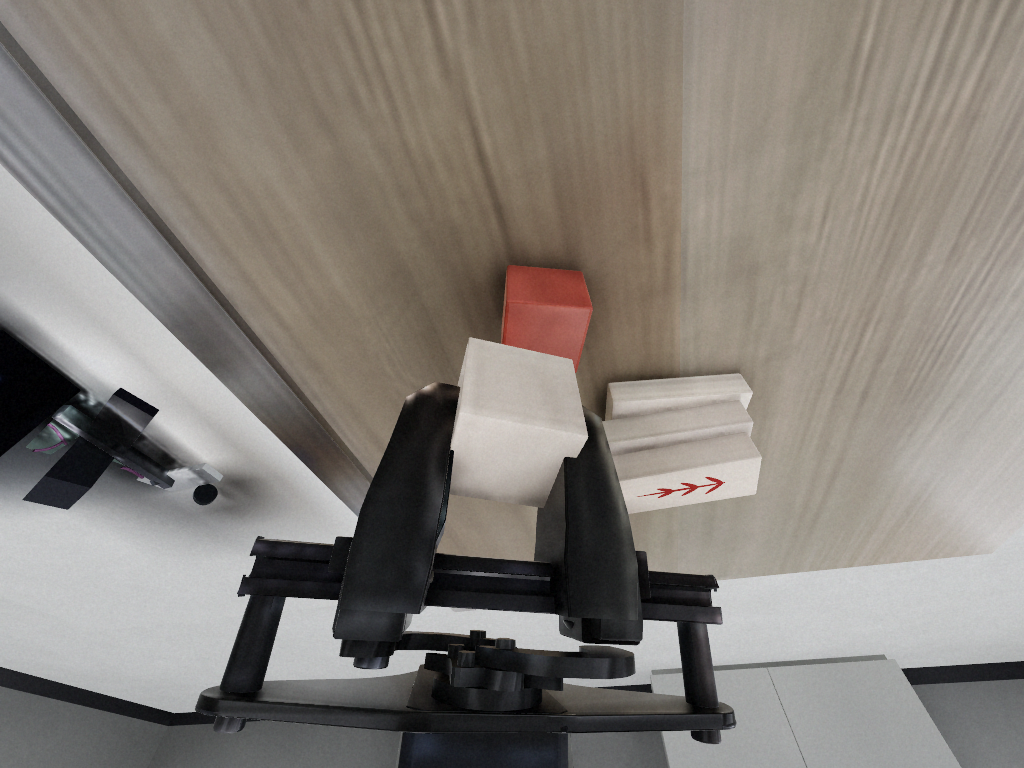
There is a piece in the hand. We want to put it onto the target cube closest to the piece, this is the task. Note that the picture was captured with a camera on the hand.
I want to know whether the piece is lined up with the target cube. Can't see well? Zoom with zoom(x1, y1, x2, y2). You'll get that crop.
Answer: zoom(370, 220, 650, 500)
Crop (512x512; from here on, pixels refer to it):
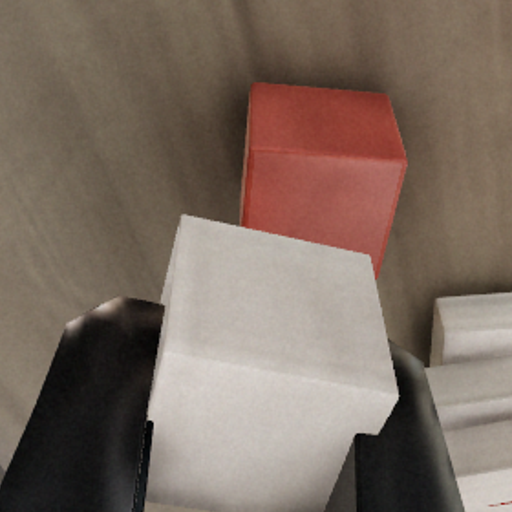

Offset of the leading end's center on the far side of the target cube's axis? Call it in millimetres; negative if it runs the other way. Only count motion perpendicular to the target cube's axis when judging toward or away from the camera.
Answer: -5

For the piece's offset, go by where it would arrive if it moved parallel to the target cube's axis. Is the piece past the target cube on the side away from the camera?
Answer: No

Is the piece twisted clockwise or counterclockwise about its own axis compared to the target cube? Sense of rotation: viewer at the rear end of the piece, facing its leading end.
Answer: Clockwise

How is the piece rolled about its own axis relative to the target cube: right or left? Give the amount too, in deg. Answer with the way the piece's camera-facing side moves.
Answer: Right, 10 degrees

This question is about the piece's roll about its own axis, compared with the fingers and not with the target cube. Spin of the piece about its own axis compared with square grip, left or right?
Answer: Right

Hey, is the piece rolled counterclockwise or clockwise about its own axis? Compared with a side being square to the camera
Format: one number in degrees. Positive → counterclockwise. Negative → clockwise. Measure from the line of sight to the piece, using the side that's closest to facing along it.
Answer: -15

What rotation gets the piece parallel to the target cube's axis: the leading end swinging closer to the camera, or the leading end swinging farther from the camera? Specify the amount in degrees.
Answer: Closer, 1 degree

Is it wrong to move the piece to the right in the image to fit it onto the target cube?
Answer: No

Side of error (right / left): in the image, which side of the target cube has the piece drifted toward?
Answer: Left

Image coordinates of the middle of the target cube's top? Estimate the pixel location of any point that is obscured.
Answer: (318,220)

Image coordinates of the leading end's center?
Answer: (253,306)

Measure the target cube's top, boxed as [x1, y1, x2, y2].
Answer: [236, 147, 410, 283]

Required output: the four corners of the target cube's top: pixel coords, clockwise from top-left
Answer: (248,147), (410,160), (378,283), (236,272)

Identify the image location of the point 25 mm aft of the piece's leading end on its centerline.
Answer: (253,430)

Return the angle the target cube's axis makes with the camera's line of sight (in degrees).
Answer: 35 degrees

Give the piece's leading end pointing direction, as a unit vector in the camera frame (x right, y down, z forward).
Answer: [-0.01, -0.64, 0.77]

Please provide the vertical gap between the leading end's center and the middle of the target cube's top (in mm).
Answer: 30 mm

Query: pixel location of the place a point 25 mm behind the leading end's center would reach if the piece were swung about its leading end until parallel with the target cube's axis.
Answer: (251,432)

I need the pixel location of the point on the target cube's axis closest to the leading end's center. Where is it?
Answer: (329,327)

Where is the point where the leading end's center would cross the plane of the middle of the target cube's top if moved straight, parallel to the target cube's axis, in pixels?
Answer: (254,200)

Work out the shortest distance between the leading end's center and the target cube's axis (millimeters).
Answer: 13 mm
